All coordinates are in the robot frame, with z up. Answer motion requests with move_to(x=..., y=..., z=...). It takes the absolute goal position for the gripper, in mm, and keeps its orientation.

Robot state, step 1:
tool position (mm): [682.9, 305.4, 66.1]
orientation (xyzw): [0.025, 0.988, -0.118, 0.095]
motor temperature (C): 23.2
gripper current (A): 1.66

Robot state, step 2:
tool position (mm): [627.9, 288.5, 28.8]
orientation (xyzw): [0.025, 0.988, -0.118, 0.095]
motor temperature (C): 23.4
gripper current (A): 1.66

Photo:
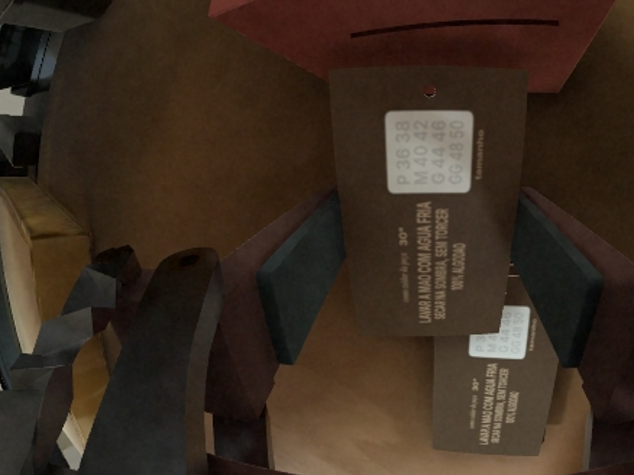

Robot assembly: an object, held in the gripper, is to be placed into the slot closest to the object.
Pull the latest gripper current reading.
1.66 A
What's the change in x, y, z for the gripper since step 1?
[-55.0, -16.9, -37.3]
